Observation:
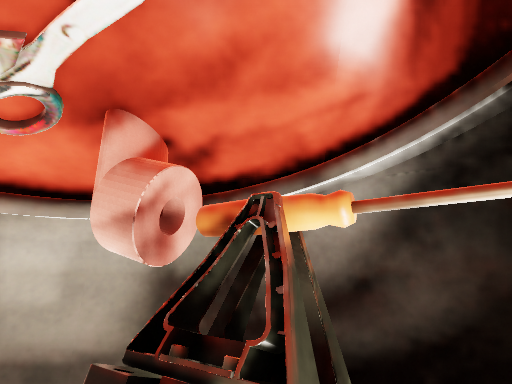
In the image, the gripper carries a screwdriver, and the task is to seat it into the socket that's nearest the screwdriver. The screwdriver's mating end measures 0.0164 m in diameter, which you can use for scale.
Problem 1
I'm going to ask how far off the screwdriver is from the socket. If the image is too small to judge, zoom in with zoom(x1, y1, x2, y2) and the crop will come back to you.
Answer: zoom(120, 160, 250, 290)
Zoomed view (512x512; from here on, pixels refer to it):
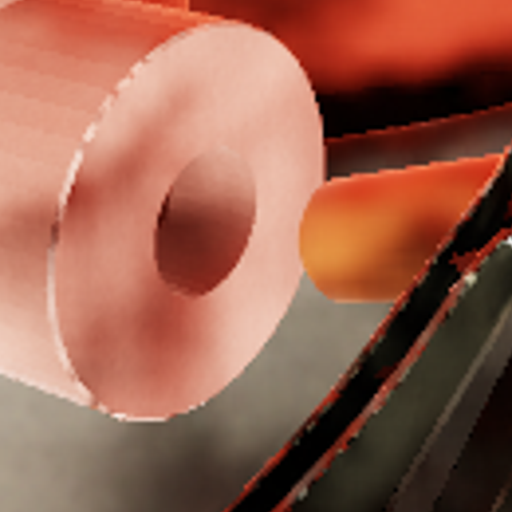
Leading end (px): [318, 243]
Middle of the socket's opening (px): [208, 222]
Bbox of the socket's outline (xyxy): [154, 148, 256, 298]
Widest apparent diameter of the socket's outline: 156 px
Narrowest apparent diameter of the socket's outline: 94 px
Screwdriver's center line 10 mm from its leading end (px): [379, 237]
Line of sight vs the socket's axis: 54°
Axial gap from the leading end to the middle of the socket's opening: 19 mm
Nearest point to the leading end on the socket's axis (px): [321, 255]
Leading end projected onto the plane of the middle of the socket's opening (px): [205, 211]
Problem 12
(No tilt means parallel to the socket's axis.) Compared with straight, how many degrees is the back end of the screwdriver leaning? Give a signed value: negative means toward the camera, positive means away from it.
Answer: -11°
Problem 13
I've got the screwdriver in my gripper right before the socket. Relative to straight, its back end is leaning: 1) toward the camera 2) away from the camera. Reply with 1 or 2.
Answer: 1
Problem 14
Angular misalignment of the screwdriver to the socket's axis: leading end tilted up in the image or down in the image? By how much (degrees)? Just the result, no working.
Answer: 16° down
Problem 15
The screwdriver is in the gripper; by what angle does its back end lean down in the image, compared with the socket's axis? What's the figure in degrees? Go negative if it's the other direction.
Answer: -16
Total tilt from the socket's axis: 20°
